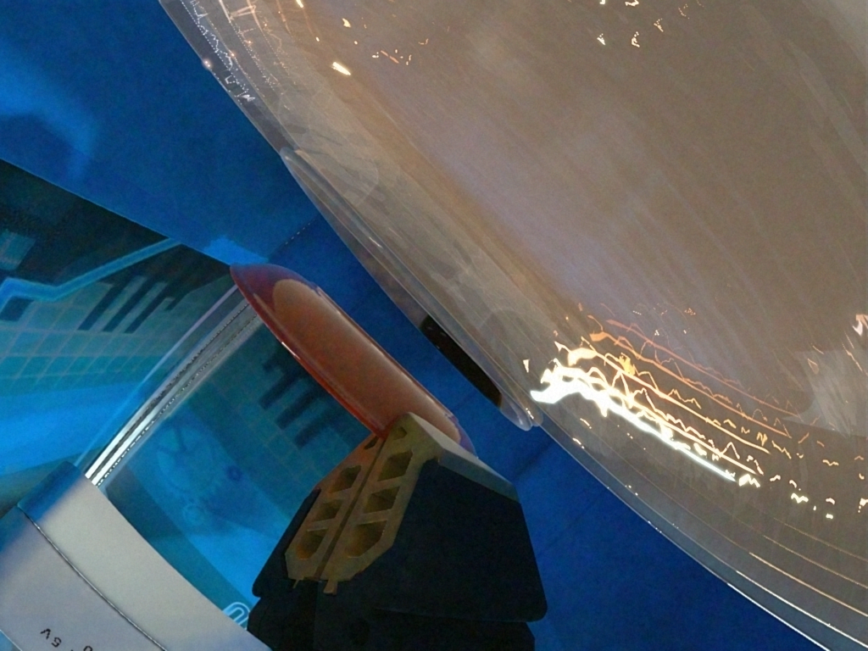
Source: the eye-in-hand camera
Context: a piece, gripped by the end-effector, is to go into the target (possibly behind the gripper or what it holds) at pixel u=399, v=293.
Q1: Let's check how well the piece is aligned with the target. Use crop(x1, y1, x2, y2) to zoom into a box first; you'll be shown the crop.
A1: crop(210, 70, 670, 530)
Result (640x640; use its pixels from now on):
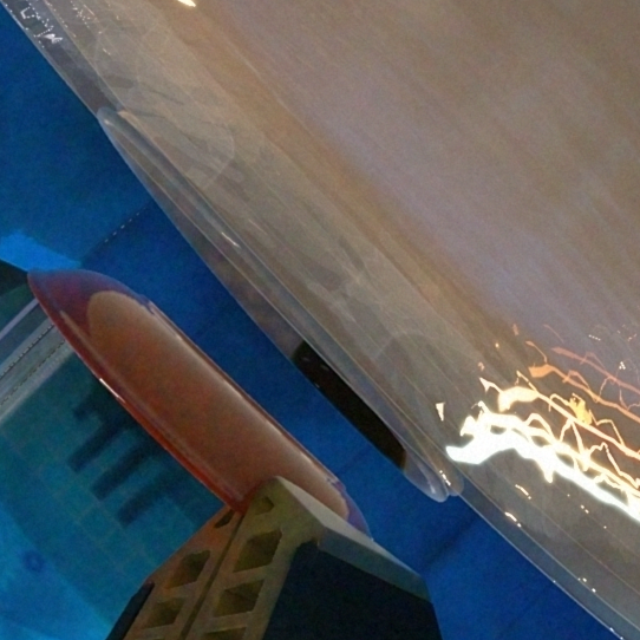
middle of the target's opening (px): x=263, y=310
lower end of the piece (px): x=243, y=391
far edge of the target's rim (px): x=259, y=323
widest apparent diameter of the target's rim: 484 px
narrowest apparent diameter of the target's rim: 38 px
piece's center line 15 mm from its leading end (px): x=211, y=424
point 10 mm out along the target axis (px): x=239, y=332
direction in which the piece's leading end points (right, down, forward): [0.68, -0.72, 0.12]
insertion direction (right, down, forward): [0.74, -0.67, 0.08]
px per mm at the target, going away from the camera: 0.3
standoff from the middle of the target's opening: 21 mm
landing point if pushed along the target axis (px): x=292, y=347
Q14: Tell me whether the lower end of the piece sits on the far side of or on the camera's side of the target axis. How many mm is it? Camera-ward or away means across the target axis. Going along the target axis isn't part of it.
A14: Hard to tell from this view: probably between 7 mm to the far side and 26 mm to the far side. A closer look or another angle would help.
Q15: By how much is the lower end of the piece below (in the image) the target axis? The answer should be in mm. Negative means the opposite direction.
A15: 14
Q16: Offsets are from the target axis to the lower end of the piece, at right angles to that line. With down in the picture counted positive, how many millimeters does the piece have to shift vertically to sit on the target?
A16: -14 mm
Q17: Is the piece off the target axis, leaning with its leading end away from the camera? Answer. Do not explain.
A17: yes
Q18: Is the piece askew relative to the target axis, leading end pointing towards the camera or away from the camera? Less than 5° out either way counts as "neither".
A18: neither
